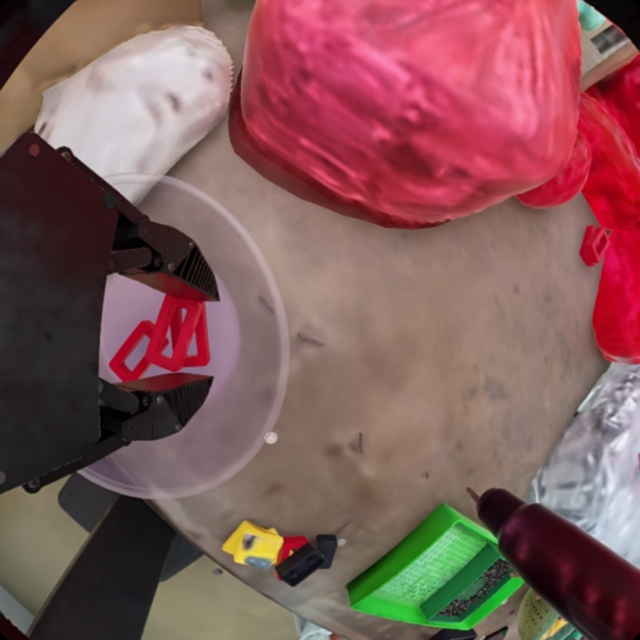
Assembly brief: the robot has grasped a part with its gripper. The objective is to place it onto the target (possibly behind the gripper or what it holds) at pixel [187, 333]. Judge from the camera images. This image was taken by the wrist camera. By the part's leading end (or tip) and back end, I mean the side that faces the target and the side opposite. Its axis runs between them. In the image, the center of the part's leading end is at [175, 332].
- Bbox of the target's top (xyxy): [167, 295, 208, 368]
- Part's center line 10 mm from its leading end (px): [171, 331]
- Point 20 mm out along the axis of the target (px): [177, 336]
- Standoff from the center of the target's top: 3.6 mm
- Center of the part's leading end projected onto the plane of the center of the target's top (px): [177, 332]

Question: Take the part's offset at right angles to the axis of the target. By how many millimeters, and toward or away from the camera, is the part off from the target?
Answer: 6.3 mm away from the camera.

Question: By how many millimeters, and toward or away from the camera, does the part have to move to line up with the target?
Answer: 6.3 mm toward the camera.

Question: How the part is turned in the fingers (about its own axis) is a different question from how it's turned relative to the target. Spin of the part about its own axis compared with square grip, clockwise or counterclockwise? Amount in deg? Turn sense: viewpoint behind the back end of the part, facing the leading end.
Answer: Clockwise, 15°

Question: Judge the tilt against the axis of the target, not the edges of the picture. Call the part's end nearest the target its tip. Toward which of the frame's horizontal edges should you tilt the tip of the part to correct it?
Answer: Toward the top edge

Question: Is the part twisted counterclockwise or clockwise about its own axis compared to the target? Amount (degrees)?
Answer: Clockwise, 24°

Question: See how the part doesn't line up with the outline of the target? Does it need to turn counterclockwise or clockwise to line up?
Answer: counterclockwise
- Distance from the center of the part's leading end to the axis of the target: 6.9 mm
